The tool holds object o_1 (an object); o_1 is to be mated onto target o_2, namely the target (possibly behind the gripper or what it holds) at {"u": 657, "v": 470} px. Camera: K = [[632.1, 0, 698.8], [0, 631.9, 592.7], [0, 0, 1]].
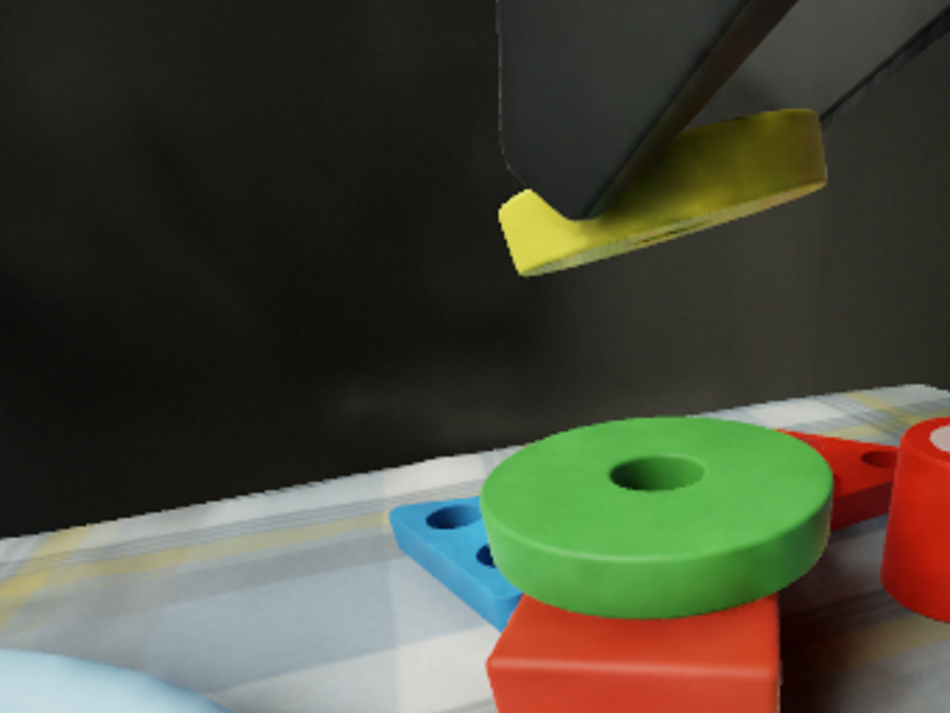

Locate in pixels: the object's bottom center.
(670, 233)
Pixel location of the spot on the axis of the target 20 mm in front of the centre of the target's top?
(645, 297)
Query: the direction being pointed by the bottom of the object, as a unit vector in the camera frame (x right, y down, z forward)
[0.25, 0.85, 0.45]
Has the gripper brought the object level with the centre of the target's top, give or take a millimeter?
no
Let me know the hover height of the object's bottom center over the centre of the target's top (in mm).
24
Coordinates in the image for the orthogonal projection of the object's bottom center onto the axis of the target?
(642, 253)
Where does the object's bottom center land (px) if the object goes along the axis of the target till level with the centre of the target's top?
(678, 405)
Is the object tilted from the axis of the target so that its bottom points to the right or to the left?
right
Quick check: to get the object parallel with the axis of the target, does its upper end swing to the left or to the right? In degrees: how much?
13° right
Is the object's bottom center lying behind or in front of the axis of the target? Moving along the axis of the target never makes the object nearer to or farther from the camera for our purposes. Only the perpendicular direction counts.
behind
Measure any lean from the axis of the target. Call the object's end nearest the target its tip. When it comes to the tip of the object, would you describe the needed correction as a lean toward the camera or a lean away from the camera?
Away
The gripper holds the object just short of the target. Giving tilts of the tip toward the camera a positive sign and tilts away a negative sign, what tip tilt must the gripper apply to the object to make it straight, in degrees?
-6°
